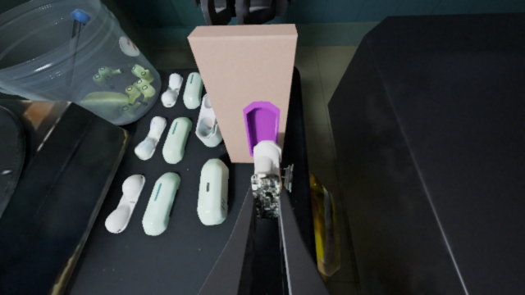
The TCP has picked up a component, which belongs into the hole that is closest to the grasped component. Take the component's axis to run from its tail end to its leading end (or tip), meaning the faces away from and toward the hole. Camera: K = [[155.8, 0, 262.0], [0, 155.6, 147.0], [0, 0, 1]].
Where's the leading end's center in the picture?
x=267, y=172

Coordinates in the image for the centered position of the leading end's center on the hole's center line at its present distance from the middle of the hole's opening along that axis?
x=261, y=172

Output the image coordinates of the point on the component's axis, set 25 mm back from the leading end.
x=267, y=203

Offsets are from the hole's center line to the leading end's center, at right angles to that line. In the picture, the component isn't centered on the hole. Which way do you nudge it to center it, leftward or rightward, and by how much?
Leftward, 4.9 mm

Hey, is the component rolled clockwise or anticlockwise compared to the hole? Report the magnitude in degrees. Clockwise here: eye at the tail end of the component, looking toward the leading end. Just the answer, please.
anticlockwise, 1.0 degrees

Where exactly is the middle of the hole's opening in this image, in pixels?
x=262, y=136

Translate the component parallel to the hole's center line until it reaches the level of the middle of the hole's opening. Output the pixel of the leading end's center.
x=268, y=137

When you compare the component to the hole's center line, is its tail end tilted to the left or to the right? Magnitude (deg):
left, 0.5 degrees

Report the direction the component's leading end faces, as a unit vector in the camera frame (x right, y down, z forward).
[0.04, -0.61, 0.80]

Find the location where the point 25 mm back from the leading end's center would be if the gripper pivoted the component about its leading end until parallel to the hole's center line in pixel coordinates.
x=267, y=208

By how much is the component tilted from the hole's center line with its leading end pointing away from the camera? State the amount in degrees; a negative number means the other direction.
15.6

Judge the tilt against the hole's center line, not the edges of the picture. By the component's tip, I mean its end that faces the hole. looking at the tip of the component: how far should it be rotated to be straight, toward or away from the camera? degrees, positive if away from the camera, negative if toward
-15.6°

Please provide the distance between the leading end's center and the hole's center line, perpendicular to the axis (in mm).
4.9 mm
